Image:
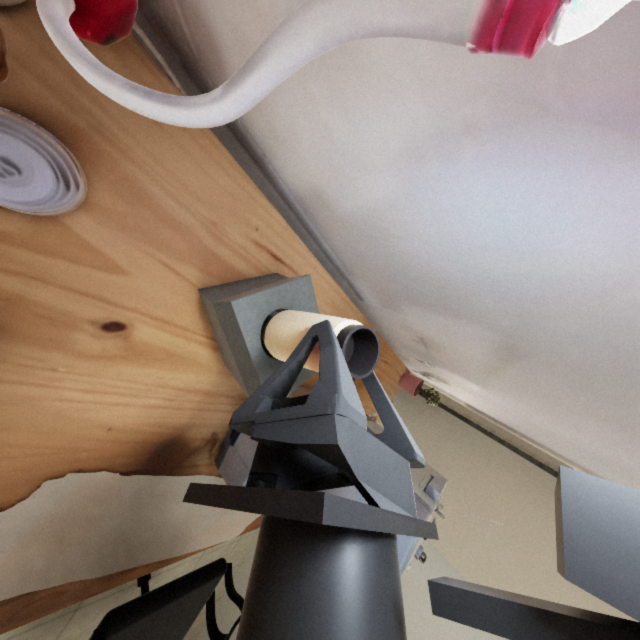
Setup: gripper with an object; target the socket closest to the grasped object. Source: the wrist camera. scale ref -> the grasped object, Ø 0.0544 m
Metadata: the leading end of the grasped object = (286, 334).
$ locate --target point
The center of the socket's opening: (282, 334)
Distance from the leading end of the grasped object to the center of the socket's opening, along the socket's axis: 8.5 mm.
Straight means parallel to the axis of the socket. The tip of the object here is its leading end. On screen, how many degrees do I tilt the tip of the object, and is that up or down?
3°, down
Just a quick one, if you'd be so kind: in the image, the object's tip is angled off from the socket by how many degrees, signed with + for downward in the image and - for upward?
-3°
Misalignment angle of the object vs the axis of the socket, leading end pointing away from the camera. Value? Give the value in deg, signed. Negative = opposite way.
14
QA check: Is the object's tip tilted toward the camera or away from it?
The tip is tilted 14° away from the camera.
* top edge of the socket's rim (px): (286, 308)
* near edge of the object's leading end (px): (263, 332)
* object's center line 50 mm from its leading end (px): (310, 340)
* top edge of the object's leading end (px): (290, 311)
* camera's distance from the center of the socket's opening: 24.1 cm
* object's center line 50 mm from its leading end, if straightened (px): (321, 339)
